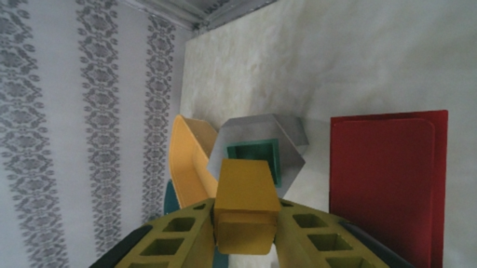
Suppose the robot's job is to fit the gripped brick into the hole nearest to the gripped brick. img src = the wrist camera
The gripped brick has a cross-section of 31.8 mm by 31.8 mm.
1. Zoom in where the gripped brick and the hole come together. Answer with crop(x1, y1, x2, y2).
crop(200, 110, 350, 260)
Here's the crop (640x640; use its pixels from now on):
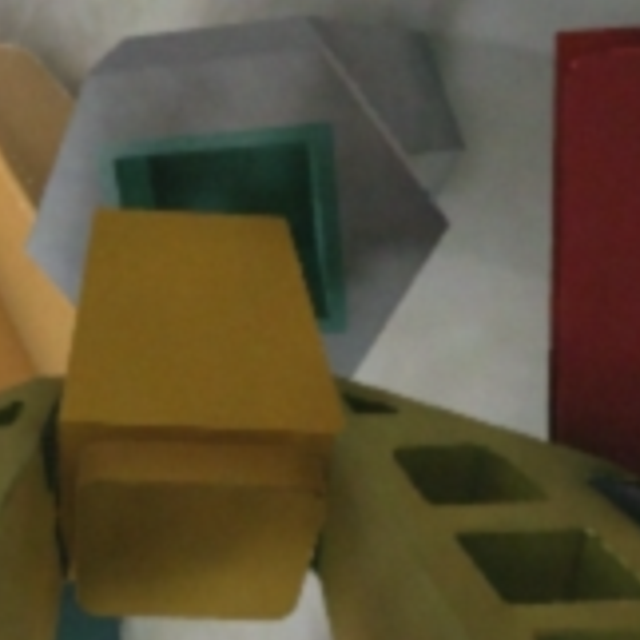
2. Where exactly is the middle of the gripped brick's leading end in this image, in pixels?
[183, 285]
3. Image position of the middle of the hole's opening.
[222, 239]
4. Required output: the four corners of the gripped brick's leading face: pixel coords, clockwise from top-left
[93, 206], [286, 216], [260, 353], [91, 345]
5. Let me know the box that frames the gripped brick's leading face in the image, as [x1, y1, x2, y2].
[91, 206, 286, 353]
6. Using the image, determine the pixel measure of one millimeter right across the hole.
5.5
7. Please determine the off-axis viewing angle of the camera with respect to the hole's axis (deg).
30.1 deg
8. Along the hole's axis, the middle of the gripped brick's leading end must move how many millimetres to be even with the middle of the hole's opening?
7.3 mm
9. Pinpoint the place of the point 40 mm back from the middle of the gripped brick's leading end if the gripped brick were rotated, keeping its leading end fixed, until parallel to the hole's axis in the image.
[141, 489]
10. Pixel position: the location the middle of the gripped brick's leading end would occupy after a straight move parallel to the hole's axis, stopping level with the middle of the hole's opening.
[187, 262]
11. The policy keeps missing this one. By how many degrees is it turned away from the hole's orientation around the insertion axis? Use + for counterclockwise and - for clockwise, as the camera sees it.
-13.1°
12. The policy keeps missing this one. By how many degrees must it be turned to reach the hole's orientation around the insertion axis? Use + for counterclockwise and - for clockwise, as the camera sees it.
13.1°
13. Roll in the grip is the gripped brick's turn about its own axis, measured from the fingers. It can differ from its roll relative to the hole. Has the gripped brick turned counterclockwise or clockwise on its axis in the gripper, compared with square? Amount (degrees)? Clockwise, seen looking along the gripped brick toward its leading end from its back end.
clockwise, 5.1 deg
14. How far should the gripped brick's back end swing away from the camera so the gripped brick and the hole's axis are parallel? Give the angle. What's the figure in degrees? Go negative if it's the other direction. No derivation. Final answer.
-8.1
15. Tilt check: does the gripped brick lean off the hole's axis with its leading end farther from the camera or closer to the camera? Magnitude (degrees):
closer, 8.1 deg
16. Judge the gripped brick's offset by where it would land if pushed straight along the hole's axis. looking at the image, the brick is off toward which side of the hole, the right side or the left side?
the left side
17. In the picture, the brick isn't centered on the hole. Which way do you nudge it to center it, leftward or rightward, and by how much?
Rightward, 5.7 mm
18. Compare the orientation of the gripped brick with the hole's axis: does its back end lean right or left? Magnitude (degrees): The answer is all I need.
right, 9.5 deg
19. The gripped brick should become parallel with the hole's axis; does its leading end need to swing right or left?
right
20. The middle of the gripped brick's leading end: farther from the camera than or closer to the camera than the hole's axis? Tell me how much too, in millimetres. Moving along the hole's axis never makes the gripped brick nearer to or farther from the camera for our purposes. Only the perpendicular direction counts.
farther, 6.1 mm
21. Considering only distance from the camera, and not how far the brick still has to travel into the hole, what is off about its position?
It is too far from the camera
